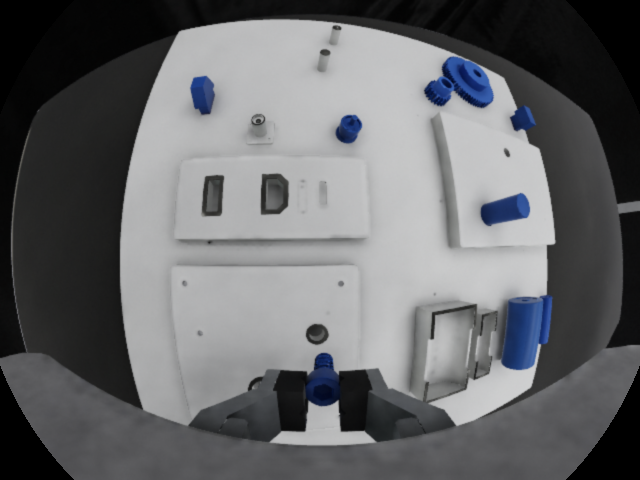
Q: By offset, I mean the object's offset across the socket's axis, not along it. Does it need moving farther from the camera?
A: No.
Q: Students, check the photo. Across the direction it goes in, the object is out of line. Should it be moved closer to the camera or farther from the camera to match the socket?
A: Closer
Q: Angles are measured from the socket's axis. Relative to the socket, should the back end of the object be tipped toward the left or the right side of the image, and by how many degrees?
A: Toward the right side, 9 degrees
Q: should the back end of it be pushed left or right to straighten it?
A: right
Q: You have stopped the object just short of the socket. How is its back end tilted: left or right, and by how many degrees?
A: Left, 9°
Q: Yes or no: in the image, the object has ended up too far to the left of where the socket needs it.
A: Yes
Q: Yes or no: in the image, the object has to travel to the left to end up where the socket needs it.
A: No
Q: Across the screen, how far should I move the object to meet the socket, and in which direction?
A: 1 mm to the right
